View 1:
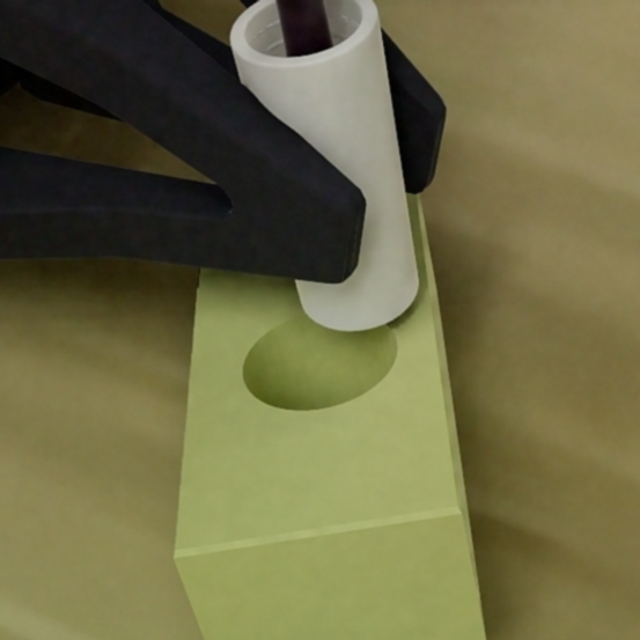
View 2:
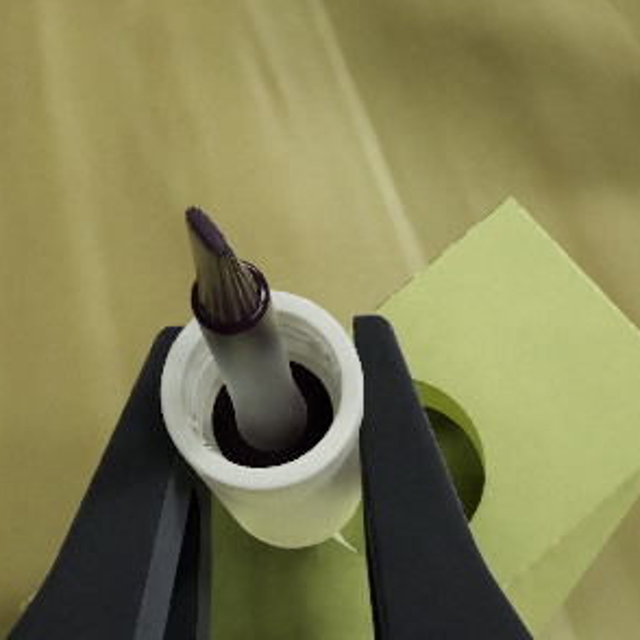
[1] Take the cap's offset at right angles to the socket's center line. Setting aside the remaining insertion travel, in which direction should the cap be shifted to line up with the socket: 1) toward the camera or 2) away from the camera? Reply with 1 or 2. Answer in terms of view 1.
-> 1

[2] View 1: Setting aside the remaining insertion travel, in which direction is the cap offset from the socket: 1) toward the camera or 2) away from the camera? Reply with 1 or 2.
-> 2

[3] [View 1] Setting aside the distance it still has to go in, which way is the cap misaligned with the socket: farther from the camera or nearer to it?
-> Farther

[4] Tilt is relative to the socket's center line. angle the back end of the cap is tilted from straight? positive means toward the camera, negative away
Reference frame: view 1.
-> +6°

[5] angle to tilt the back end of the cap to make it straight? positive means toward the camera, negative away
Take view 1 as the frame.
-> -6°

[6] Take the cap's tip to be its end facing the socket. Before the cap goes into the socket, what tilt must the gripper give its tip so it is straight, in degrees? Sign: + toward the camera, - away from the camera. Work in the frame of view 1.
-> +6°

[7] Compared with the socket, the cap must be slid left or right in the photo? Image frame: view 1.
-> Left

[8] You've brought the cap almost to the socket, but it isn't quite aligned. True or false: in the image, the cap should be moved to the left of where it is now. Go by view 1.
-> True

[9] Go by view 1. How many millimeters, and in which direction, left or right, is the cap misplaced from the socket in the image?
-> 7.1 mm, right
